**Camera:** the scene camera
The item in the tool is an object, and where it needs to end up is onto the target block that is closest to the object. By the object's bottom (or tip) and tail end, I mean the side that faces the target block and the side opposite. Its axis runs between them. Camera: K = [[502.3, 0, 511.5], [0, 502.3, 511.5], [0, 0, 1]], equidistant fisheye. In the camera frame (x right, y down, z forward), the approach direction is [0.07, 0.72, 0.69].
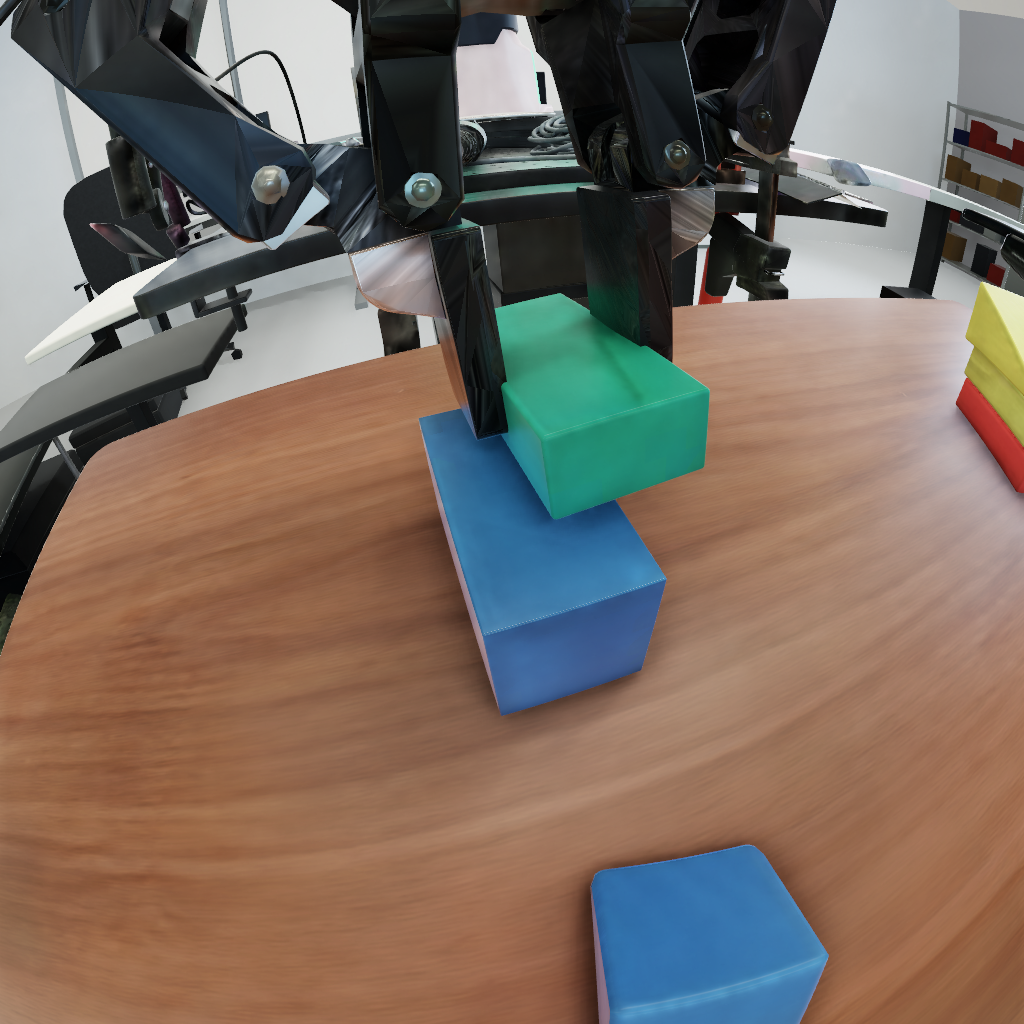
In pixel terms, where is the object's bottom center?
(562, 411)
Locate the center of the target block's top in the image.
(518, 481)
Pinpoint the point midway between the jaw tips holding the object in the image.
(559, 390)
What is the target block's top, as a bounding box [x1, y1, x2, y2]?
[416, 389, 671, 638]
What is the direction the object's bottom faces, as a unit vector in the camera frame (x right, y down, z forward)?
[0.16, 0.75, 0.65]
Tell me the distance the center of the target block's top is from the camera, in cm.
9.1 cm
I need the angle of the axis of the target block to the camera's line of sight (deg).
50°
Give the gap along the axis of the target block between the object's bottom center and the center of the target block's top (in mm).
4.2 mm
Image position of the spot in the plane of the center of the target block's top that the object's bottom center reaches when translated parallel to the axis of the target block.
(562, 428)
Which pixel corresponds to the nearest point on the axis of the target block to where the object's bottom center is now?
(517, 463)
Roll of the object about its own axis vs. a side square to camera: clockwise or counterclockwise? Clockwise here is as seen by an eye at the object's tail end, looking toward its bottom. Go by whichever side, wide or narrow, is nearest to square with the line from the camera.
counterclockwise
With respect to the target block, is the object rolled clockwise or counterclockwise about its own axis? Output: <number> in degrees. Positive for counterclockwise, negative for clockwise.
1
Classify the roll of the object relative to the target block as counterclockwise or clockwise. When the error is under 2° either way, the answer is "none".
none
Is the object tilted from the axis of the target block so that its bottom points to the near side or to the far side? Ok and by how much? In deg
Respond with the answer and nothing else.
near side, 3°
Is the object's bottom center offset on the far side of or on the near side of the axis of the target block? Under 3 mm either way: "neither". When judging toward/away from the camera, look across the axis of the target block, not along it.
far side
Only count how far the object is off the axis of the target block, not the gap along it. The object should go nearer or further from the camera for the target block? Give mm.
Nearer, 16.5 mm.
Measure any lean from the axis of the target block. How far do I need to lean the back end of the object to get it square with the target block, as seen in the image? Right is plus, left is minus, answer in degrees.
5°
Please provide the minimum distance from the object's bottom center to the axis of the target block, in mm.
18.7 mm
